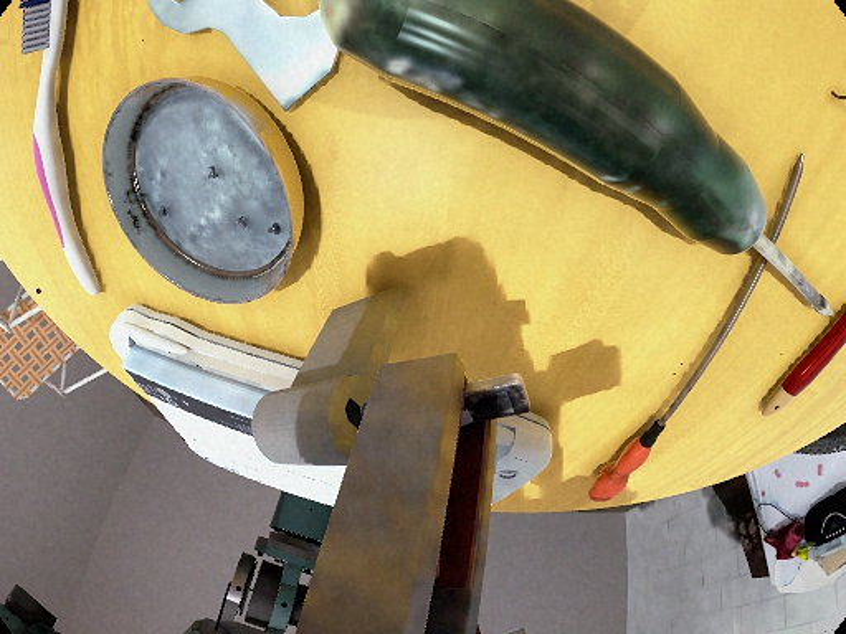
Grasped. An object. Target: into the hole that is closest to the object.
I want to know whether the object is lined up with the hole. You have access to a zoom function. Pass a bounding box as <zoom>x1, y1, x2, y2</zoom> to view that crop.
<zoom>270, 250, 600, 580</zoom>
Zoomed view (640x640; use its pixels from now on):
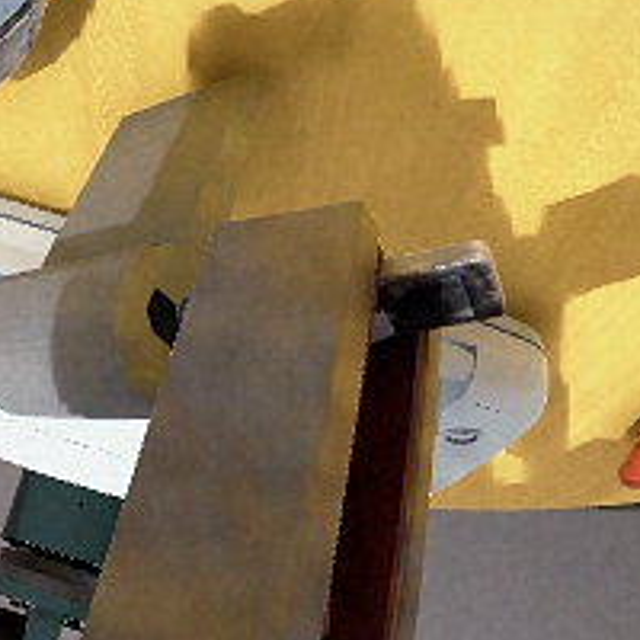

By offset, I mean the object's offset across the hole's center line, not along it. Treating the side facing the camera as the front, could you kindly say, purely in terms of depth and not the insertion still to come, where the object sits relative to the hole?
In front of it

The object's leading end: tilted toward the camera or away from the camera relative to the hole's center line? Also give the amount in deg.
5.1° toward

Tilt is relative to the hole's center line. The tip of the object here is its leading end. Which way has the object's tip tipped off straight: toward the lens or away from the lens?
Toward the lens, by 5.1°.
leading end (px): (197,330)
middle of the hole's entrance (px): (178,330)
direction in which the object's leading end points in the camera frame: [-0.90, 0.25, 0.37]
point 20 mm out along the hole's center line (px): (305,313)
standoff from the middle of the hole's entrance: 6.7 mm
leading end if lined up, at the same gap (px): (217,325)
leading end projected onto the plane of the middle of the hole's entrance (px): (157,335)
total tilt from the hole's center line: 5.2°
